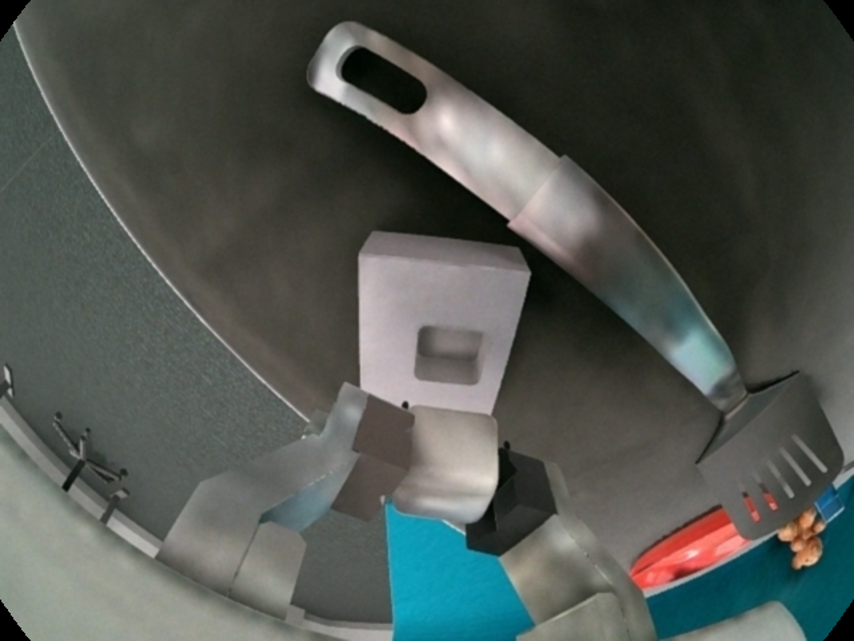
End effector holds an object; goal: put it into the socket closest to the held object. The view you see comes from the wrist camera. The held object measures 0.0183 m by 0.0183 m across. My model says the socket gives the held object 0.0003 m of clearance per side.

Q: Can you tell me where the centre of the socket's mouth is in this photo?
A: (450, 357)
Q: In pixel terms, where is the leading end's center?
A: (448, 430)
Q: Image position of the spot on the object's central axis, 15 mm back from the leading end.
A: (441, 491)
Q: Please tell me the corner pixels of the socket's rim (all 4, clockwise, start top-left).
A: (418, 324), (491, 332), (478, 386), (413, 379)
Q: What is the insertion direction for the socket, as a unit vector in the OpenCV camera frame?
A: [0.06, -0.54, 0.84]
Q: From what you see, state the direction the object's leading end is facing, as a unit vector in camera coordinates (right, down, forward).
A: [0.12, -0.55, 0.82]
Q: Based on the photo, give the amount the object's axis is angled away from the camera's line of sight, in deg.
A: 52°
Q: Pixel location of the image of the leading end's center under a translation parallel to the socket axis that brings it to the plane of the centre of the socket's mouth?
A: (449, 356)
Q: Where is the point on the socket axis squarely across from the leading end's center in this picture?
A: (450, 430)
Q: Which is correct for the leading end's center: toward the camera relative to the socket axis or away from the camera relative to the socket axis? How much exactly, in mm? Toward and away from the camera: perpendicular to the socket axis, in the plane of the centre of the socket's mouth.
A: 0 mm
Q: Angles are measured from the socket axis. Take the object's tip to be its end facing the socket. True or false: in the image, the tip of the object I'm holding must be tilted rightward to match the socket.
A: False
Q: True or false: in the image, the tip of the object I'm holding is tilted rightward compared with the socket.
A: True
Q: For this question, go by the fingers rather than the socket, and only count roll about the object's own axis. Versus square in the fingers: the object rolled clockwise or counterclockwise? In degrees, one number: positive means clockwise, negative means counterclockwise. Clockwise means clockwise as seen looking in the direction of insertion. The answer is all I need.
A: -21
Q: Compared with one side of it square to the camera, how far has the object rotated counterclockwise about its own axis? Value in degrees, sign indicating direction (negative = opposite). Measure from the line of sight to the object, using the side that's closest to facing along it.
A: -3
